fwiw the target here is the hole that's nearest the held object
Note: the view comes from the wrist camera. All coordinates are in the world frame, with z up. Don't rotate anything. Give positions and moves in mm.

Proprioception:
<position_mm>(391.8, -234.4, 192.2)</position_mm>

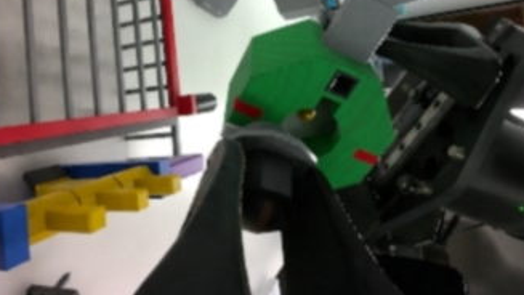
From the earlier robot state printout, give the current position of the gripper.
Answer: (391.8, -234.4, 192.2)
